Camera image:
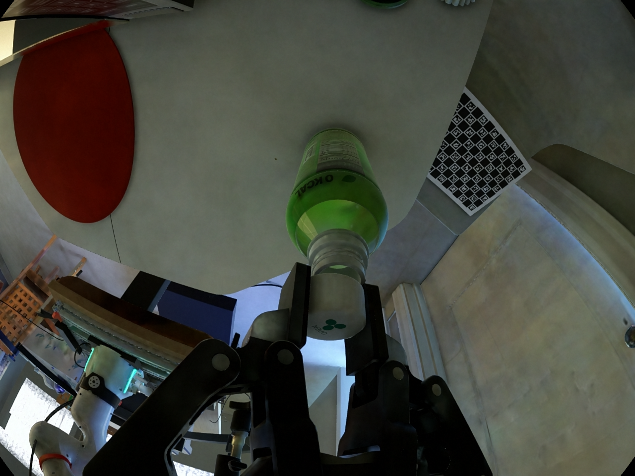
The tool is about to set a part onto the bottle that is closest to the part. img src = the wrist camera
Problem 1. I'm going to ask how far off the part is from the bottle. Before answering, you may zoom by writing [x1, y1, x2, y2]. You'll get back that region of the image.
[280, 240, 400, 360]
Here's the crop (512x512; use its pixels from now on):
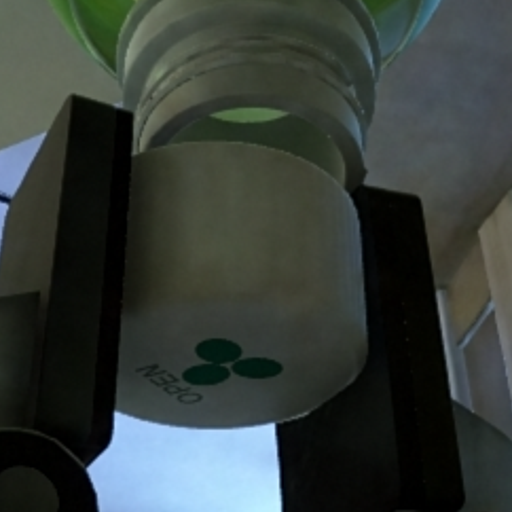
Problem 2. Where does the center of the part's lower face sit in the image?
[214, 224]
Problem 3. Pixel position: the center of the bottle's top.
[251, 181]
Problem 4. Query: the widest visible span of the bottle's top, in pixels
229 px
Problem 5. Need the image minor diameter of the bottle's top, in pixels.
165 px
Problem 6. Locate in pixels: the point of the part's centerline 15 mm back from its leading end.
[212, 350]
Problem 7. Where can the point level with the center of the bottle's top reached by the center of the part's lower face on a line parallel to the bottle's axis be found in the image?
[215, 180]
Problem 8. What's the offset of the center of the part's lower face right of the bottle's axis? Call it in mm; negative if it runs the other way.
-3.9
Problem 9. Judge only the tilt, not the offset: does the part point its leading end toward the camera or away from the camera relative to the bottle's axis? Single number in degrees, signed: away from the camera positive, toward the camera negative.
-10
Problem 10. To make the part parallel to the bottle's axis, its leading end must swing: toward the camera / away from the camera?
away
